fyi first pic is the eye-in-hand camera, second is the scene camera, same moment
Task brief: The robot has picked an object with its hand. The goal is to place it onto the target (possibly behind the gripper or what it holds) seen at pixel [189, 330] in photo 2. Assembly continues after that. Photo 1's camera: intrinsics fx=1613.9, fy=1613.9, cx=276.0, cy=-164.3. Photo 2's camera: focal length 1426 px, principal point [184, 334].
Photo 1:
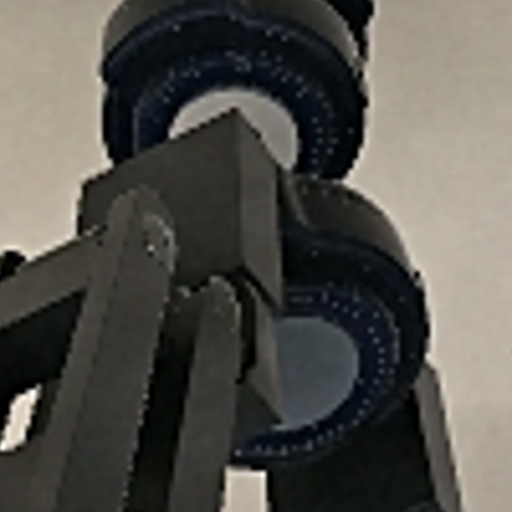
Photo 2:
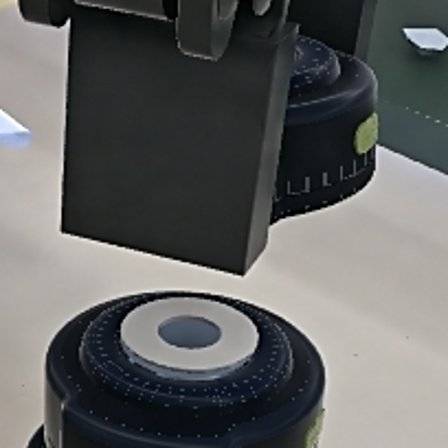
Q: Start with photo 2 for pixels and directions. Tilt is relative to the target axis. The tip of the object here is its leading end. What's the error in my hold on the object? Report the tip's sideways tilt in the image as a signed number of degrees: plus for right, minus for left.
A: 6°
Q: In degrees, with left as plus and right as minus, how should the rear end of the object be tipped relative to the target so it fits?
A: -6°
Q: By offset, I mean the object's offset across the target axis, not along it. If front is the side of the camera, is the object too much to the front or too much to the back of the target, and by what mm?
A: Too much to the back, 6.3 mm.
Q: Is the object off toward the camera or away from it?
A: away
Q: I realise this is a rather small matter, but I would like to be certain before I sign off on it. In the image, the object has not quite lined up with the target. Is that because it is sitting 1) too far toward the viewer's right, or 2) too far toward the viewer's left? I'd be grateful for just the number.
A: 1
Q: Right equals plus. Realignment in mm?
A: -2.6 mm
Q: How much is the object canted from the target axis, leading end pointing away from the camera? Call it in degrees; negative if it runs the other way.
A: -5
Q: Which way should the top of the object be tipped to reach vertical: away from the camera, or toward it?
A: toward
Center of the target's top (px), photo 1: [233, 146]
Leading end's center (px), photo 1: [262, 284]
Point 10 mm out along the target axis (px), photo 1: [234, 205]
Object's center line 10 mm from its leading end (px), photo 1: [279, 352]
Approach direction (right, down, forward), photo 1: [-0.03, -0.43, 0.90]
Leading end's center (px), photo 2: [226, 175]
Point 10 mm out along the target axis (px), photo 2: [195, 244]
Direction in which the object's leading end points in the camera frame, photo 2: [0.05, 0.90, 0.44]
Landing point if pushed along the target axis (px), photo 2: [216, 301]
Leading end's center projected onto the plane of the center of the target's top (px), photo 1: [258, 193]
